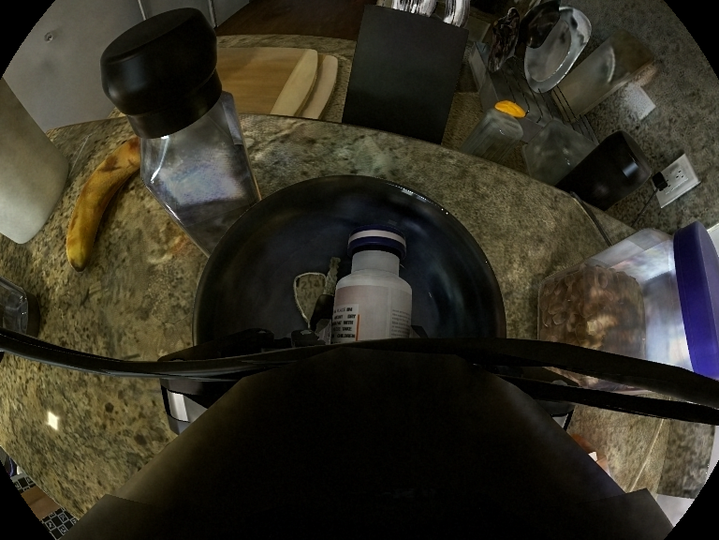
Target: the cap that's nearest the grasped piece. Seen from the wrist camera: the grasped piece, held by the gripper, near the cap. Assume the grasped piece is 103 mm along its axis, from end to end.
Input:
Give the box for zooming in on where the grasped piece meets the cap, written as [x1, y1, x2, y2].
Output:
[320, 240, 460, 380]
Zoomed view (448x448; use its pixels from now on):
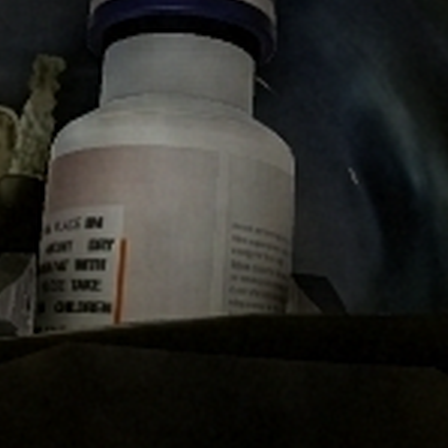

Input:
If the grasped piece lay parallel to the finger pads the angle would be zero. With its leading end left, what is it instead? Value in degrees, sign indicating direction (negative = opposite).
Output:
0

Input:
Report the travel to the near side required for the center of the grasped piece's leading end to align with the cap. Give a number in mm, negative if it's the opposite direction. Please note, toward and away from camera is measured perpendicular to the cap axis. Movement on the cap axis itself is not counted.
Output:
1.6
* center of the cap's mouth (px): [180, 48]
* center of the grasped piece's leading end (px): [179, 62]
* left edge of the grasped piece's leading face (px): [104, 57]
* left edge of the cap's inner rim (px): [97, 43]
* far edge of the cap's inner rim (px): [179, 77]
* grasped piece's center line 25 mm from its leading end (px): [171, 177]
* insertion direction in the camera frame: [0.08, -0.94, 0.33]
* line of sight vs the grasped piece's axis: 69°
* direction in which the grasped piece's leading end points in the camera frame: [0.08, -0.94, 0.32]
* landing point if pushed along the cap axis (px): [179, 51]
